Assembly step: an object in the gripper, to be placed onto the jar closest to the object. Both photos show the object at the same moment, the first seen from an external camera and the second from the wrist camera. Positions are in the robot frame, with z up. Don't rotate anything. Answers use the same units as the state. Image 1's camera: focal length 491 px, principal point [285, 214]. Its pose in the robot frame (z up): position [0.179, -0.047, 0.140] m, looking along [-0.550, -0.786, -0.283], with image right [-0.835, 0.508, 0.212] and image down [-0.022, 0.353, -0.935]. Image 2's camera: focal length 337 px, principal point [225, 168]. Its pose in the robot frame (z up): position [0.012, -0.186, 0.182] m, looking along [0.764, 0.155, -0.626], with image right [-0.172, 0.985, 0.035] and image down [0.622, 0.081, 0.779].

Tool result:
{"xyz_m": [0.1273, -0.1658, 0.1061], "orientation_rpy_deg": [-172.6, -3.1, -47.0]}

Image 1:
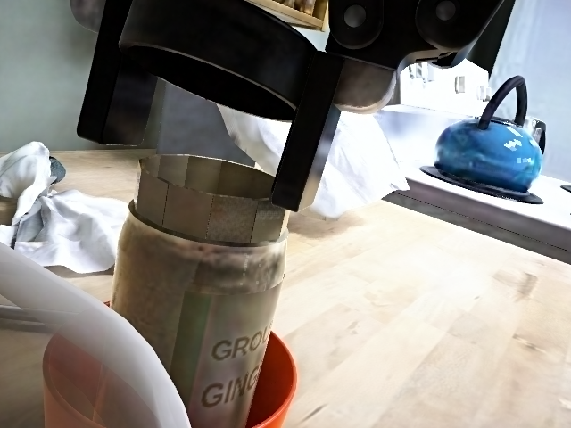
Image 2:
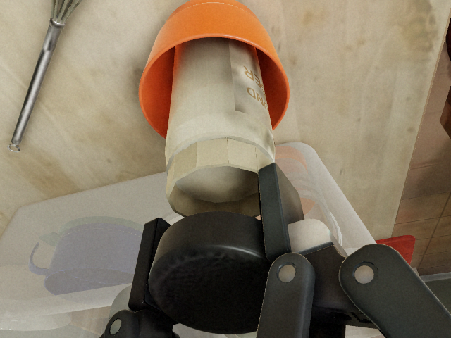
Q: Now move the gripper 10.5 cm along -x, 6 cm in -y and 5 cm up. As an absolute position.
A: [0.0223, -0.2258, 0.1561]
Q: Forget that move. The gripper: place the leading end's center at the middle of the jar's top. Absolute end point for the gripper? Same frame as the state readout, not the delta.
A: [0.1212, -0.1671, 0.0836]
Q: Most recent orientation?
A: [-172.6, -3.1, -47.0]
